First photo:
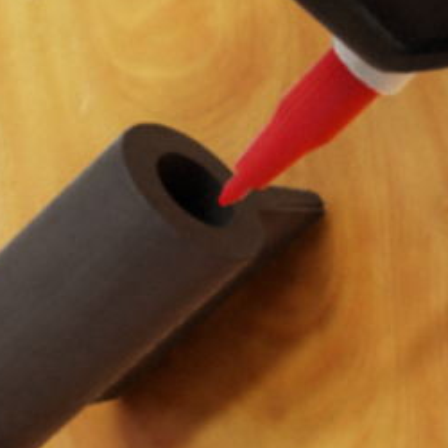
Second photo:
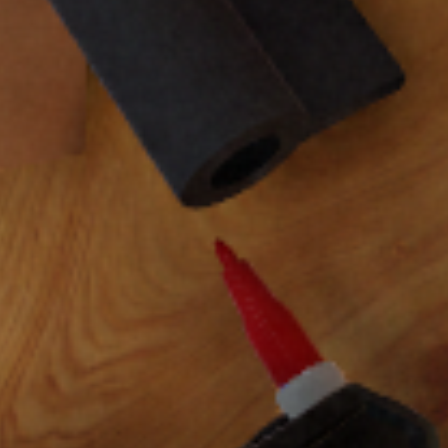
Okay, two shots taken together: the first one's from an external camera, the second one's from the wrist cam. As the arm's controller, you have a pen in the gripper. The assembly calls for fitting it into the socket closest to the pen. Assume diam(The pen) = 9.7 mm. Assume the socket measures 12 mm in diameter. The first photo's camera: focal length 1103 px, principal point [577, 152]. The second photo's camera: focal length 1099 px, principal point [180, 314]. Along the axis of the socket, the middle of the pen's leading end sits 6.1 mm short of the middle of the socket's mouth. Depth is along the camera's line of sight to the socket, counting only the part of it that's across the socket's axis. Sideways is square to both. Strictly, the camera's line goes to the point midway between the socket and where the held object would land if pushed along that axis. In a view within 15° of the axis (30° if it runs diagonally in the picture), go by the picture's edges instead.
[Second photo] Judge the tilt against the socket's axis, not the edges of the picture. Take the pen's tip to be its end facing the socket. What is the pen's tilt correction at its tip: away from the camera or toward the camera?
The tip needs 2° toward the camera.

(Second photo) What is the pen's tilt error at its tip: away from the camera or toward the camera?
The tip is off by 2° away from the camera.

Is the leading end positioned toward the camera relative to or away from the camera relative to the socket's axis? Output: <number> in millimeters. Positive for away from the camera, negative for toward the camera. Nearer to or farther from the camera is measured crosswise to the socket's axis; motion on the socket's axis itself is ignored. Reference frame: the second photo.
+4

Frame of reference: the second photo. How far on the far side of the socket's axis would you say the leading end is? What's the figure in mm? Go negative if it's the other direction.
+4

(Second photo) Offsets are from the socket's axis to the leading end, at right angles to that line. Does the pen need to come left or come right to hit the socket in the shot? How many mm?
Right, 10 mm

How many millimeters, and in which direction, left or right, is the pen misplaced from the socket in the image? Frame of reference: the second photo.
10 mm, left
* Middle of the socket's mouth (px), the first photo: [196, 189]
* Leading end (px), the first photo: [221, 203]
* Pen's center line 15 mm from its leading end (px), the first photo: [308, 117]
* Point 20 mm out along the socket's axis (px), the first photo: [307, 86]
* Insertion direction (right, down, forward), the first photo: [-0.75, 0.63, 0.20]
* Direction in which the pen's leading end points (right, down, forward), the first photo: [-0.72, 0.65, 0.22]
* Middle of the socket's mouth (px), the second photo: [245, 162]
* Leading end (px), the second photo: [216, 240]
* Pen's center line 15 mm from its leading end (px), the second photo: [270, 325]
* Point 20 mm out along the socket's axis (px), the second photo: [322, 276]
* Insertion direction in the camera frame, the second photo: [-0.52, -0.82, 0.24]
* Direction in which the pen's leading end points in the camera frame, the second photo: [-0.50, -0.82, 0.27]
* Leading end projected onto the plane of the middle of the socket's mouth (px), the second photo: [194, 207]
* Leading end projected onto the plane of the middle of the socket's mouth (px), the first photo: [186, 235]

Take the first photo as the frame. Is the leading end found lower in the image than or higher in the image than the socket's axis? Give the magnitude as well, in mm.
3 mm lower
